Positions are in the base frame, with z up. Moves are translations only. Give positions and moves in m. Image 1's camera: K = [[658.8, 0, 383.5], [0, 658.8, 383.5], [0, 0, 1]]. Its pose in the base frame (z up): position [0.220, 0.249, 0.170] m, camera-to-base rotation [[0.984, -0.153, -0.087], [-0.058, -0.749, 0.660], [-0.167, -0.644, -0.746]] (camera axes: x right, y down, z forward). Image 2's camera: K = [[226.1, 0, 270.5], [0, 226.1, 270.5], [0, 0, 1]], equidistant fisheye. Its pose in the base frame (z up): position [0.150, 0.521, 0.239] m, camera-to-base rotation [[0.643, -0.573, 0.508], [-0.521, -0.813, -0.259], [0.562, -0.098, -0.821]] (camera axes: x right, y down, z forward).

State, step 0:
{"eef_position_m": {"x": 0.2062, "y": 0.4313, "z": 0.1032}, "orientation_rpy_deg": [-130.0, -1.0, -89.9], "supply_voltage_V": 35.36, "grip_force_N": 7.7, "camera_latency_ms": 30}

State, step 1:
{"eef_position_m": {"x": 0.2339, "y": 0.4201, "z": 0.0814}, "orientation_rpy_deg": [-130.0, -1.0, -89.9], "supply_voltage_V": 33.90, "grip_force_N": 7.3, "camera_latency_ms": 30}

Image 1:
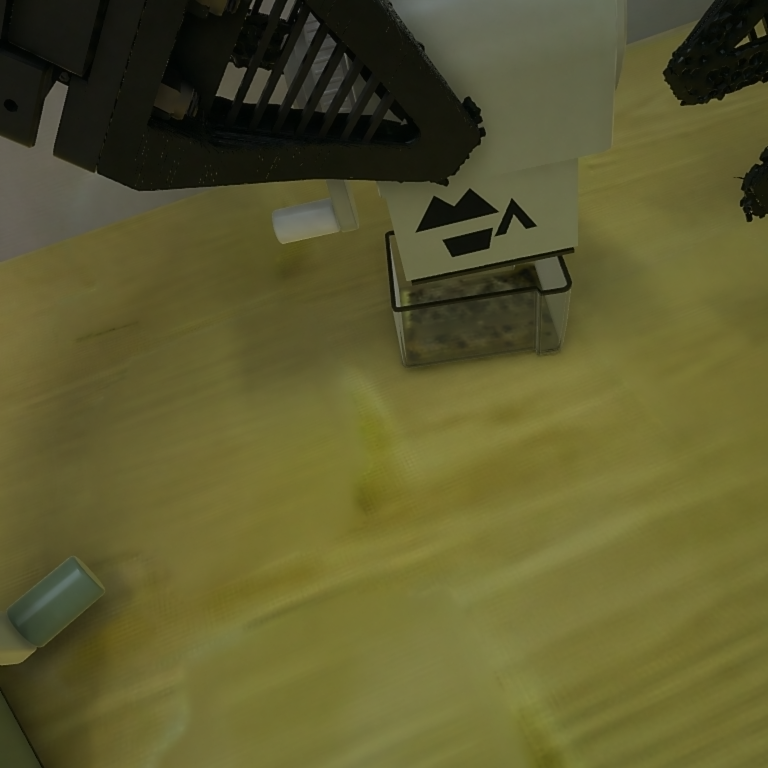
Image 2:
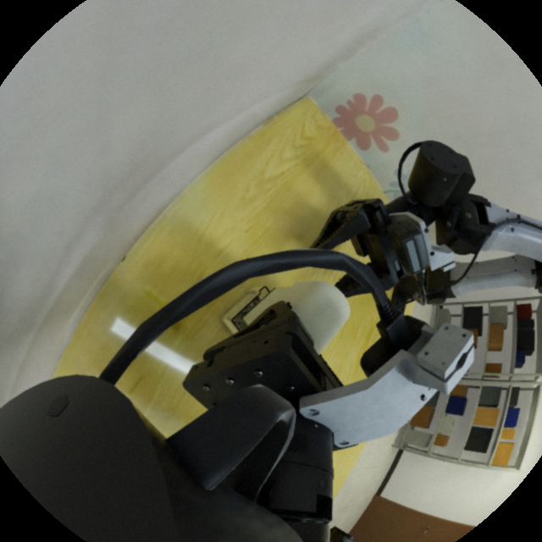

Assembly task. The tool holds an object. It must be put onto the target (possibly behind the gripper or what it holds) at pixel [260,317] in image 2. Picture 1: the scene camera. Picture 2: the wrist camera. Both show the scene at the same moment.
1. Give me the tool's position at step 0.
{"x": 0.2062, "y": 0.4313, "z": 0.1032}
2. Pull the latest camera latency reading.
30 ms
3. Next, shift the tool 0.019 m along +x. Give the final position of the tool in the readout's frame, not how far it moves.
{"x": 0.2529, "y": 0.4201, "z": 0.0814}
